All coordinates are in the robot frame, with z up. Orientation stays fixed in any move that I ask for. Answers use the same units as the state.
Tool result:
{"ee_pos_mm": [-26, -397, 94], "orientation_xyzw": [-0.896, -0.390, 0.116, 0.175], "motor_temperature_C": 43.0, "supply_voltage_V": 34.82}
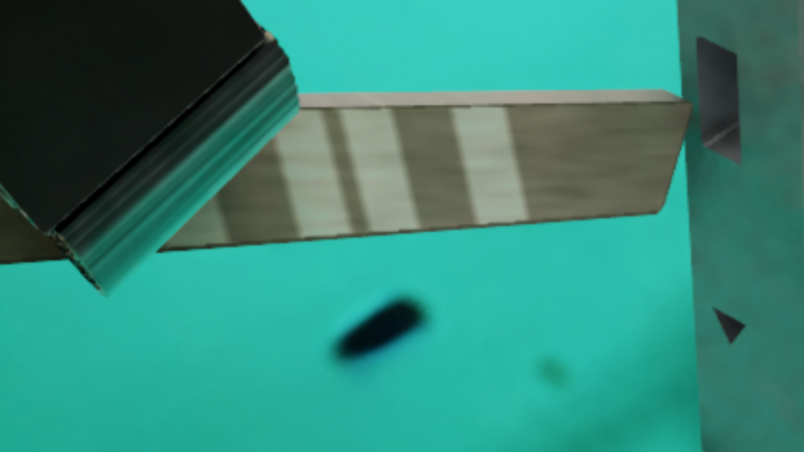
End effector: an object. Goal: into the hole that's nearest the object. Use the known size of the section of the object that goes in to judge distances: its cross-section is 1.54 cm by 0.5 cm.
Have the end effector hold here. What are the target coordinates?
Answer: [-26, -397, 94]
